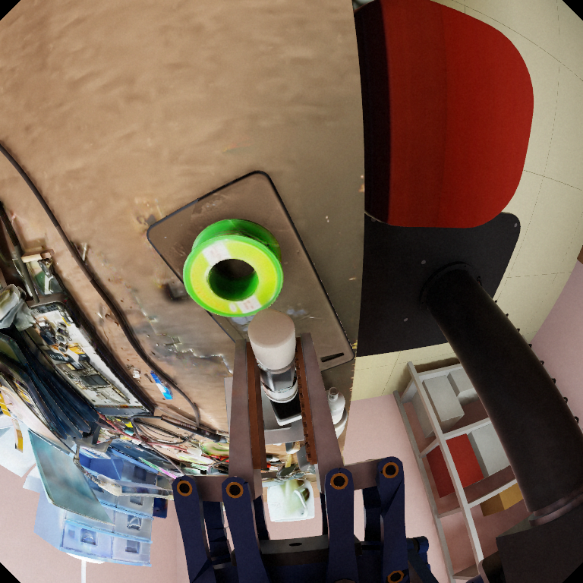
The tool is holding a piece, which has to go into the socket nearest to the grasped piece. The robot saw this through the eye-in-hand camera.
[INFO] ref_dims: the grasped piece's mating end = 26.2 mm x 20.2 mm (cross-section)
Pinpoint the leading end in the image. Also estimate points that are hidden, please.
(286, 403)

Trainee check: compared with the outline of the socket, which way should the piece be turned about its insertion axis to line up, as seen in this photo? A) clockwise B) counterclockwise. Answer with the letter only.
A

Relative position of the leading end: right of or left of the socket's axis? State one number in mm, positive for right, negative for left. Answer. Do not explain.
9

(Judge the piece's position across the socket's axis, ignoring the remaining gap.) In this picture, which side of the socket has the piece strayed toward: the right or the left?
It has strayed toward the right.

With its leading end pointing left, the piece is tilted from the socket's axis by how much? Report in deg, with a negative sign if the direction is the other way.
-1

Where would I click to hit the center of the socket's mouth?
(272, 407)

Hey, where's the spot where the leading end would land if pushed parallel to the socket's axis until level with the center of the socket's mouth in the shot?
(287, 404)

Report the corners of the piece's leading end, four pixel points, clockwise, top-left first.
(266, 390), (293, 381), (308, 417), (279, 427)

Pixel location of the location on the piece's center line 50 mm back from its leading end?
(280, 364)

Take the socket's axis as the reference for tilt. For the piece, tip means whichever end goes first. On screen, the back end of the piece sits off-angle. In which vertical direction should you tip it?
Down

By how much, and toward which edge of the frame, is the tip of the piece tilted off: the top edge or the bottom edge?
17° toward the bottom edge

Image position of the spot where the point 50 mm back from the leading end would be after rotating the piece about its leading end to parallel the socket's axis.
(281, 397)

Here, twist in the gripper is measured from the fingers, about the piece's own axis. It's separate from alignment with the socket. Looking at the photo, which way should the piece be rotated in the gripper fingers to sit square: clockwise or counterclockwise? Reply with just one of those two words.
clockwise

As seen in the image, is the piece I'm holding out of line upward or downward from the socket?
upward

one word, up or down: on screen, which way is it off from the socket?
up

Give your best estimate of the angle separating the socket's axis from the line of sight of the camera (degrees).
6 degrees

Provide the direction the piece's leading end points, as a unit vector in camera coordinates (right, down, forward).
[0.04, 0.69, 0.72]

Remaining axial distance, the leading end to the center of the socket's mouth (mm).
Hard to tell from nearly end-on: about 2 to 21 mm. A look from the side would settle it.

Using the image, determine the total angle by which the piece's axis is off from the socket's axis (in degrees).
17 degrees
